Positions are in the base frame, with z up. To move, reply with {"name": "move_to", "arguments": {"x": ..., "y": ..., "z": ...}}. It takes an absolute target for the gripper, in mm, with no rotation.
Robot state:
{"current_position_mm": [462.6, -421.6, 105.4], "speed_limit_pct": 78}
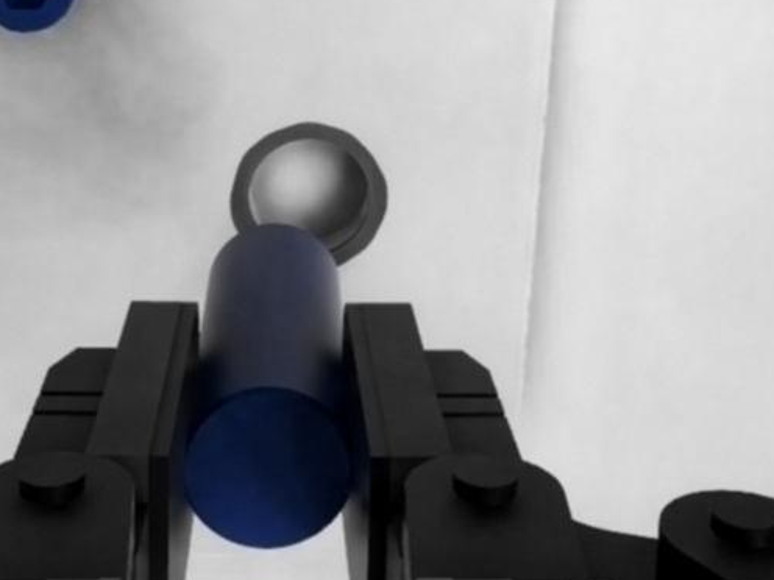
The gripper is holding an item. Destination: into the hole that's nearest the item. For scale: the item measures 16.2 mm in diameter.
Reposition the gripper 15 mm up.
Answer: {"name": "move_to", "arguments": {"x": 462.6, "y": -421.6, "z": 120.4}}
